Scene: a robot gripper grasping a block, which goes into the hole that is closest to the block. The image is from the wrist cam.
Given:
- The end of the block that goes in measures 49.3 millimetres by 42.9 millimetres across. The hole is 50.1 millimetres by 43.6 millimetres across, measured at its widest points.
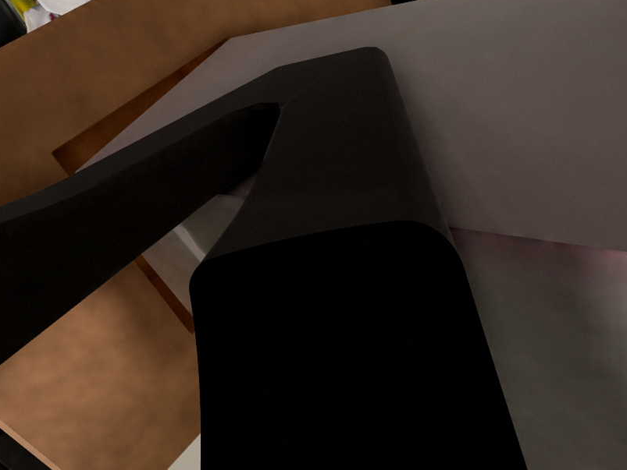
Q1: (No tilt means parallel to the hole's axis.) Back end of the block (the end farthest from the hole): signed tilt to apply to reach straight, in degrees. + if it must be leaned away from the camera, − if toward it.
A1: -10.0°

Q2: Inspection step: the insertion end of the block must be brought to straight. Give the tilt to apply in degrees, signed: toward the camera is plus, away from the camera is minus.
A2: -10.0°

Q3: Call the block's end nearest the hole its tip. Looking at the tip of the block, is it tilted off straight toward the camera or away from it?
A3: Toward

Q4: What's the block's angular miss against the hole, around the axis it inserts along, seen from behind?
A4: 3.0 degrees counterclockwise

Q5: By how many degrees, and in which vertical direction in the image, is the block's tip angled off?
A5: 8.0° down

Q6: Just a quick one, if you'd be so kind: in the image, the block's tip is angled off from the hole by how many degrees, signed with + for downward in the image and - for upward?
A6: +8.0°
